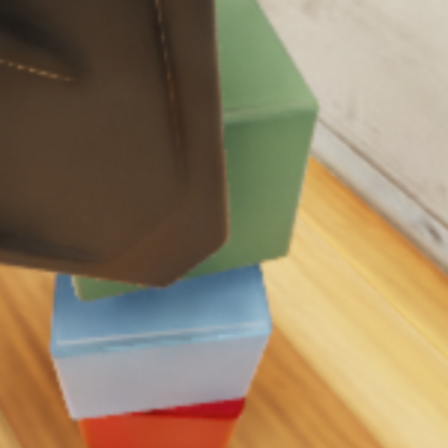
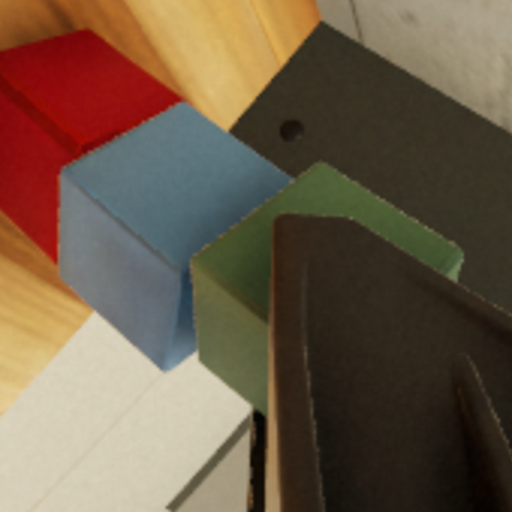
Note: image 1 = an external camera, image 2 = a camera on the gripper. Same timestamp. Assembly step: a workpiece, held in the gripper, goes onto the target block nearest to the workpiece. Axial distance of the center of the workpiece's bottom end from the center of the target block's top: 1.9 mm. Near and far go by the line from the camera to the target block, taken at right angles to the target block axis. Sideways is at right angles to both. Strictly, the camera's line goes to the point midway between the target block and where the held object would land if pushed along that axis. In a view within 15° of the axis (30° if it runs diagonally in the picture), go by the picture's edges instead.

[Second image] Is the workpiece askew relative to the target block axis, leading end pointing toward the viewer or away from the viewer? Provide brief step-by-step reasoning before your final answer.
Leading end at (256, 262)
10 mm back along its center line: (301, 296)
If it were straight, that would be at (303, 297)
The difference has a component of 1.7 px toward the viewer
At about 1.72 px/mm, that's 1.7 / 1.72 = 1.0 mm
Its back end leans asin(1.0 / 10) = 6° that way, so its leading end points away from the viewer
So: away
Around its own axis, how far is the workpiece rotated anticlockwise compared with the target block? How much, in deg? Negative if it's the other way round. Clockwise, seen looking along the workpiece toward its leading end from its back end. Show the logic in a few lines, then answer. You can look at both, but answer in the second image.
Across its leading end, its midline runs from (191, 313) to (315, 215)
Matched to the target block, that would run from (191, 305) to (314, 222)
So it's rolled about 7° anticlockwise
So: 7
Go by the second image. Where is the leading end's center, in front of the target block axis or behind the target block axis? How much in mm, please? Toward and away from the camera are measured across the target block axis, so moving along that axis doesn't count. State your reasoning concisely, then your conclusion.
The second image: leading end at (256, 262), target block at (235, 284)
The first image: leading end at (168, 200), target block at (159, 242)
Let g be the gap along the axis, d the offset away from the second image's camera, and s the offset downward in the second image
s ≈ -5.0 mm
In the second image it looks 0.4 mm out along the axis: 0.94 g + 0.34 d + 0.01 s = 0.4
In the first image it looks 6.3 mm out along the axis: 0.51 g - 0.65 d - 0.56 s = 6.3
Solving: g = 1.9 mm, d = -3.9 mm
So: in front, 3.9 mm
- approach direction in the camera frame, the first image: [-0.12, 0.68, 0.72]
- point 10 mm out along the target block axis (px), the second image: (280, 319)
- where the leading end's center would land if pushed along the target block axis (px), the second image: (247, 256)
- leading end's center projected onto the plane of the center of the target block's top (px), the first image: (168, 207)
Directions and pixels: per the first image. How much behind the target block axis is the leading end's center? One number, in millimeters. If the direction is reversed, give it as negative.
6.3
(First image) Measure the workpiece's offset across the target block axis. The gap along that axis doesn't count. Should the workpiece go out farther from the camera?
No
